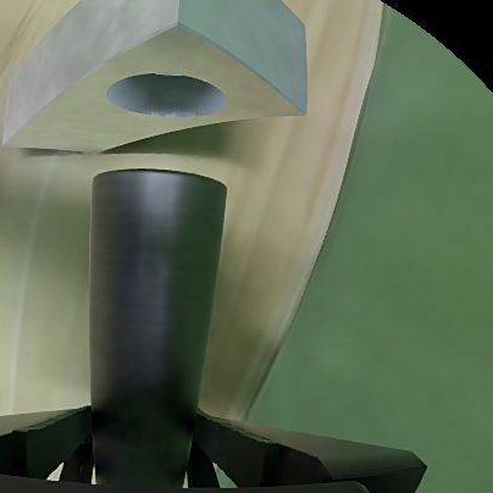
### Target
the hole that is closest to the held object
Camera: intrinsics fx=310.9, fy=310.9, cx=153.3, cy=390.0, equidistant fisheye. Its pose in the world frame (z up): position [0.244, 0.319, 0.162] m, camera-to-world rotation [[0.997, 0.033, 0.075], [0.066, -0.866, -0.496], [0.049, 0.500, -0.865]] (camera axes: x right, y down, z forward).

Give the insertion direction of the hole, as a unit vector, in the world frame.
[0.00, 1.00, 0.00]
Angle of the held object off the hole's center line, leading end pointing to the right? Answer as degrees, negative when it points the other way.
0.2
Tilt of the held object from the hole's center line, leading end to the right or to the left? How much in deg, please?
0.2° right
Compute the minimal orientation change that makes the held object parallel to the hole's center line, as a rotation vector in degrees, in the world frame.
[0, 0, 0]
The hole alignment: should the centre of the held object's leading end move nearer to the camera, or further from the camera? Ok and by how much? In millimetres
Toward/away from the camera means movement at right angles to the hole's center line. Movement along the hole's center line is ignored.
11.3 mm further
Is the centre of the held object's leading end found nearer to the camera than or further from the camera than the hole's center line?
nearer
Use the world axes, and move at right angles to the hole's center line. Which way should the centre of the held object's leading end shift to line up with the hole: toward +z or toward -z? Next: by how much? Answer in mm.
11.3 mm -z
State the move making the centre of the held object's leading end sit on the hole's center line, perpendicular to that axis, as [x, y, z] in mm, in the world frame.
[0.8, 0.0, -11.3]
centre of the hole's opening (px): x=166, y=98
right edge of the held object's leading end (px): x=226, y=187
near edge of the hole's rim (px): x=168, y=73
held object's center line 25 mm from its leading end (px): x=152, y=277
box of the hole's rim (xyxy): [106, 73, 227, 117]
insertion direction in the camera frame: [0.07, -0.87, -0.50]
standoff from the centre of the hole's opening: 27.9 mm
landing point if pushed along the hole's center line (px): x=167, y=82
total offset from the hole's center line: 11.3 mm
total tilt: 0.3°
